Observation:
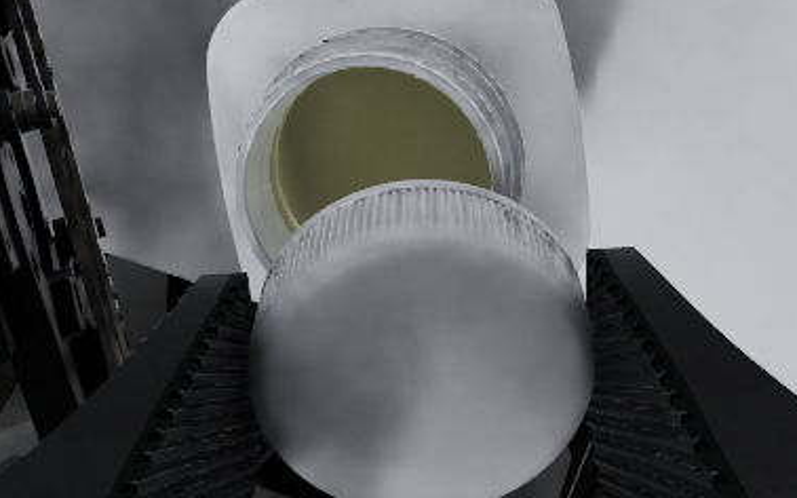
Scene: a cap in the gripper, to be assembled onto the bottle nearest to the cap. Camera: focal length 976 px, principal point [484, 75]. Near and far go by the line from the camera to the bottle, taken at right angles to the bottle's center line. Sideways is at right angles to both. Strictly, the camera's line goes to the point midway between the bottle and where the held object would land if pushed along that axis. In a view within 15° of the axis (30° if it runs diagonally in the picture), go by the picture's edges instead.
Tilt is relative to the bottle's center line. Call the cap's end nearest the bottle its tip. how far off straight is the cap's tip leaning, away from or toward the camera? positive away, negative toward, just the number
-10.3°

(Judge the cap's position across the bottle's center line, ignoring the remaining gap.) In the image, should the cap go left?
Yes

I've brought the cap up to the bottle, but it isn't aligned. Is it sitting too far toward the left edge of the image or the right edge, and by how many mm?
The right edge, 13.6 mm

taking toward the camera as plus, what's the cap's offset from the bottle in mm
-9.5 mm

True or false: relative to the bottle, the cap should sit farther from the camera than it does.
False

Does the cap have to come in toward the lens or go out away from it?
in

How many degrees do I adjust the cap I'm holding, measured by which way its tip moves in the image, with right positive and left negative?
12.6°
